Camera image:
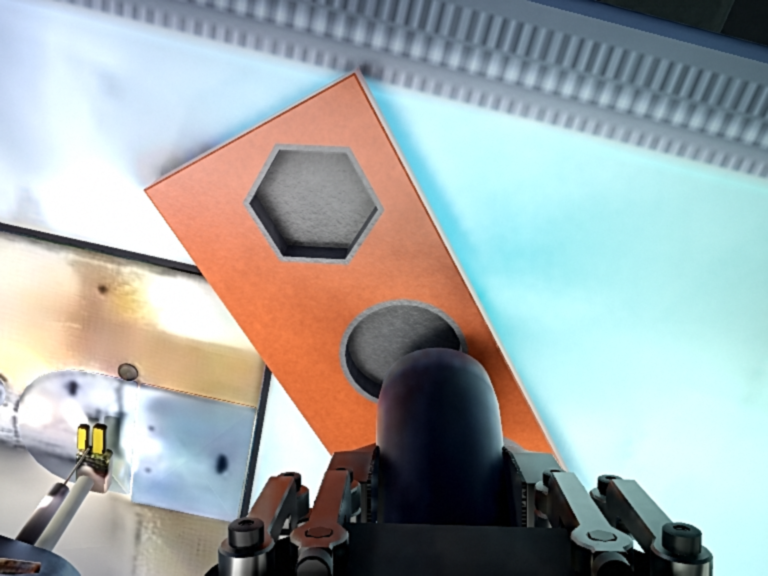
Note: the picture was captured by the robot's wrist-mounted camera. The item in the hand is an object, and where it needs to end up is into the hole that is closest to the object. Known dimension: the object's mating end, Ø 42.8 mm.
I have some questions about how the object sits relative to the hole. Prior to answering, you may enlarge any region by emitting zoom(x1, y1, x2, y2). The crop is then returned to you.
zoom(290, 240, 590, 540)
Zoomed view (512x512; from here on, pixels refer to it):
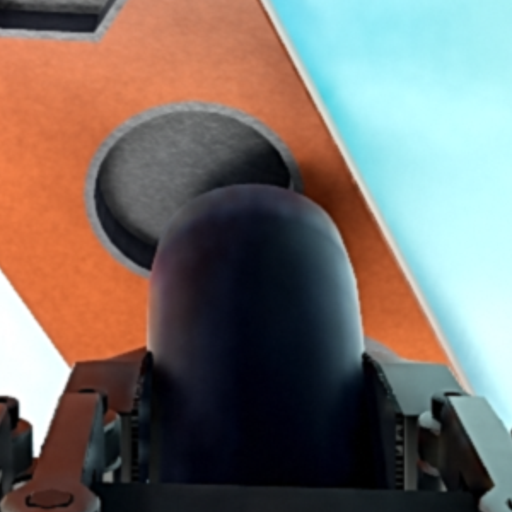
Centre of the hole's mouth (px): (193, 198)
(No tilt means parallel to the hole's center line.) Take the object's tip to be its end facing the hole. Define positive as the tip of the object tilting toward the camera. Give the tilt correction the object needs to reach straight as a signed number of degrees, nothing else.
-9
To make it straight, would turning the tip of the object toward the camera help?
No
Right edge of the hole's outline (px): (294, 198)
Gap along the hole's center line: 2.6 mm
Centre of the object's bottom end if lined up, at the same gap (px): (193, 205)
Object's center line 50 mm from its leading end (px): (259, 437)
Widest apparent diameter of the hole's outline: 199 px
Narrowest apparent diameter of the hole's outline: 169 px
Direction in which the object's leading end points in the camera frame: [0.03, -0.57, 0.82]
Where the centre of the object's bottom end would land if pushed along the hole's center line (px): (249, 243)
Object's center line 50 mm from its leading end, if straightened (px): (257, 408)
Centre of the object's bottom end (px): (249, 250)
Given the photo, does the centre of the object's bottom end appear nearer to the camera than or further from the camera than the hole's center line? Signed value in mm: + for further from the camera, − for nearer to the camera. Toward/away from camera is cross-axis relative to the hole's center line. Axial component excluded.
11.7
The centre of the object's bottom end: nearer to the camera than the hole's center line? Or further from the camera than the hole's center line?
Further
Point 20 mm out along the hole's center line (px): (191, 251)
